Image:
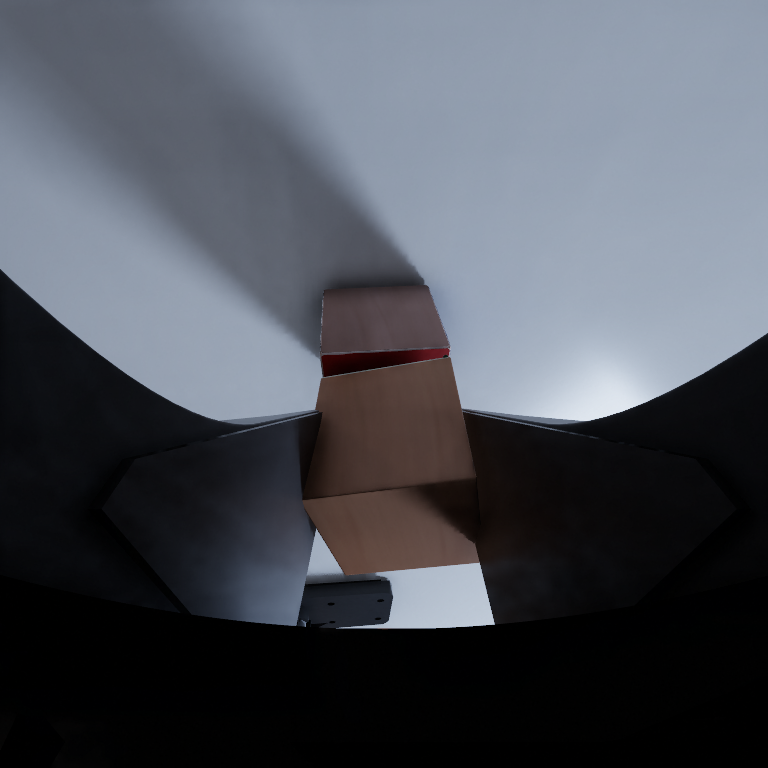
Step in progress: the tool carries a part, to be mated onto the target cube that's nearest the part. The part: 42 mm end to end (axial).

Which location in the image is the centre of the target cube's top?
(386, 398)
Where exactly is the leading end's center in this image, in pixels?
(396, 410)
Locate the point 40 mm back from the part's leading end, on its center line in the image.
(399, 525)
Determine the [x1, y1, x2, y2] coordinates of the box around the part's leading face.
[319, 352, 461, 456]
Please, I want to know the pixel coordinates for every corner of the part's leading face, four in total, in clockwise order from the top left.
(319, 374), (450, 352), (461, 442), (353, 456)
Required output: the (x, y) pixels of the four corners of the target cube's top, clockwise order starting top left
(318, 353), (452, 346), (440, 435), (330, 442)
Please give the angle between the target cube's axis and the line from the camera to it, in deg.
43 degrees
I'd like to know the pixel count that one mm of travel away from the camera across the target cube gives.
2.2
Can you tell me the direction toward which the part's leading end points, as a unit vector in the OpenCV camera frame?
[0.00, -0.65, 0.76]
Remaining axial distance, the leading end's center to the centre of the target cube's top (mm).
6.3 mm
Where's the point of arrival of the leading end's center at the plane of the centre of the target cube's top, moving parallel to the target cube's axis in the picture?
(393, 397)
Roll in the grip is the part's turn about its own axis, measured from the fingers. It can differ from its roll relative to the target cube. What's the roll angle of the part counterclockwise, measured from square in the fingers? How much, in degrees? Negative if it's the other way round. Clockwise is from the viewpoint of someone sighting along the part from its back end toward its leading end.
12
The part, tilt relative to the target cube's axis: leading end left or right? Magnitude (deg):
right, 5 degrees
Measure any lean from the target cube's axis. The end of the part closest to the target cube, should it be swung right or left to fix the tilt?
It should be swung left.
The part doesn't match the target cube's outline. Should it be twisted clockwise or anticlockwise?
clockwise
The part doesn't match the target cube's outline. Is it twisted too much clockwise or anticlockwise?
anticlockwise
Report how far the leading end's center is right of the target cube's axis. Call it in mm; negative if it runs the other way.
2.7
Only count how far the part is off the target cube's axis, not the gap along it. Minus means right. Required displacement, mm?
2.7 mm
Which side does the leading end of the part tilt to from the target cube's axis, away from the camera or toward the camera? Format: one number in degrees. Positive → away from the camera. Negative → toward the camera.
1
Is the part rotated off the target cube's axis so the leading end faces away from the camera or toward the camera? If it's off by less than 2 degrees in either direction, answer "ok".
ok
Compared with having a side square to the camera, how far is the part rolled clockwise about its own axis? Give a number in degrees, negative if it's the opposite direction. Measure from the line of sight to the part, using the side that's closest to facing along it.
-9
